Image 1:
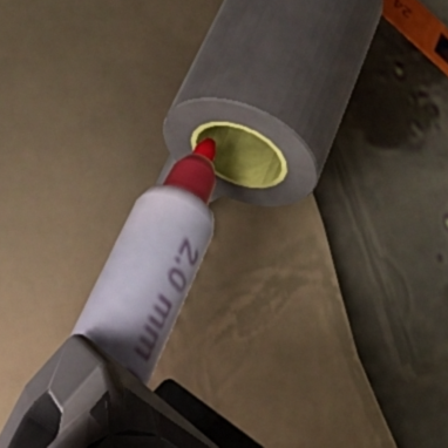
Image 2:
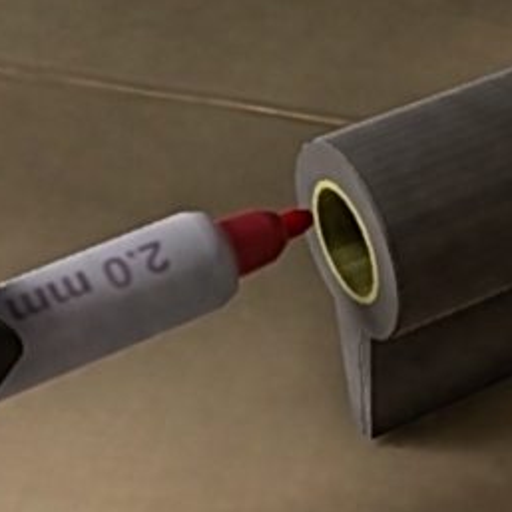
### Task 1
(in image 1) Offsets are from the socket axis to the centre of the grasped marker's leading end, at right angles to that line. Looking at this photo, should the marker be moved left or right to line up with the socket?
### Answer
It should be moved right.
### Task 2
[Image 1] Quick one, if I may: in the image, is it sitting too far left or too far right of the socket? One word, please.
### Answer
left
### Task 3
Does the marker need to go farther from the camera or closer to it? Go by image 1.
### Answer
Farther from the camera, by 3 mm.
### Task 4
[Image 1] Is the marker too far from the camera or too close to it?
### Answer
Too close to the camera, by 3 mm.
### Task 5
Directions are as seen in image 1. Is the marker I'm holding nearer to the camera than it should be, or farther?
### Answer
It's nearer than it should be.
